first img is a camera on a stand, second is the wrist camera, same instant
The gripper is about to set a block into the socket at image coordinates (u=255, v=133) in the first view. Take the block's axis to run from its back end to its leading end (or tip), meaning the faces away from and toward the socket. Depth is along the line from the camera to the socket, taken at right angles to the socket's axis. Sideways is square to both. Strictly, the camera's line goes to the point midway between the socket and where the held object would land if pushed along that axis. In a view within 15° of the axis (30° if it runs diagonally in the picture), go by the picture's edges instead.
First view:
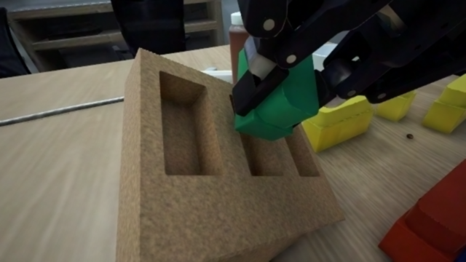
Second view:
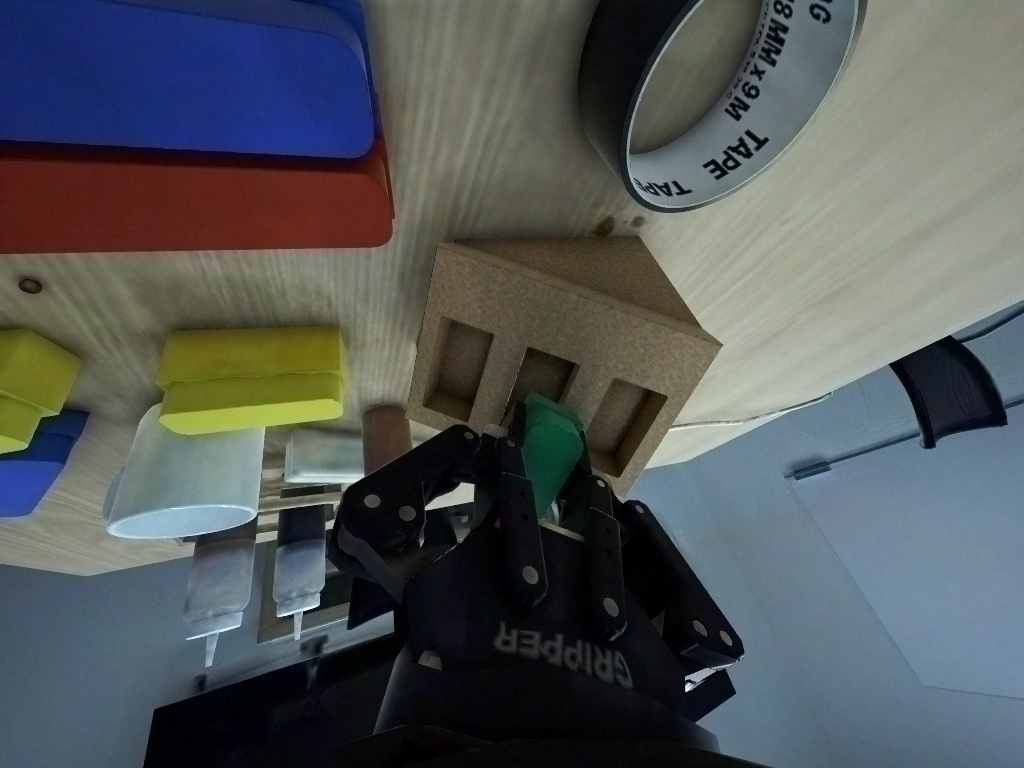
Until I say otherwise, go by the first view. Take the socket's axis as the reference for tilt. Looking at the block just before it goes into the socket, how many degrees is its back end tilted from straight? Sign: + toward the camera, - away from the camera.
+14°
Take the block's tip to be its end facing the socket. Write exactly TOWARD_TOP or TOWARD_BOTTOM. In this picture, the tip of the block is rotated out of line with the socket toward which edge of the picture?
TOWARD_TOP
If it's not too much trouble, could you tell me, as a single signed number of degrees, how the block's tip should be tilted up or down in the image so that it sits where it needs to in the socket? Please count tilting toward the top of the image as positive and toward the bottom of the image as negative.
-6°
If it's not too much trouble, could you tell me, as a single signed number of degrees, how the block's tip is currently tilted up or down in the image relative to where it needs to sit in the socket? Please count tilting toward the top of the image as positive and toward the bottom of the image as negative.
+6°
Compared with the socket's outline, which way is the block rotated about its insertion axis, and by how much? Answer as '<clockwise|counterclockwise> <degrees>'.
clockwise 9
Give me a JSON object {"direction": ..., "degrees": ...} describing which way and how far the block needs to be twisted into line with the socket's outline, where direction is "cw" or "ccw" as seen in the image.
{"direction": "ccw", "degrees": 9}
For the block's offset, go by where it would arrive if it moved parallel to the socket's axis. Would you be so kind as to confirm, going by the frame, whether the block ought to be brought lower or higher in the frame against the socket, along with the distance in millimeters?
Lower, 21.2 mm
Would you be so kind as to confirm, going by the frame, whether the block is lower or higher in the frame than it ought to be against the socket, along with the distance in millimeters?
Higher, 21.2 mm
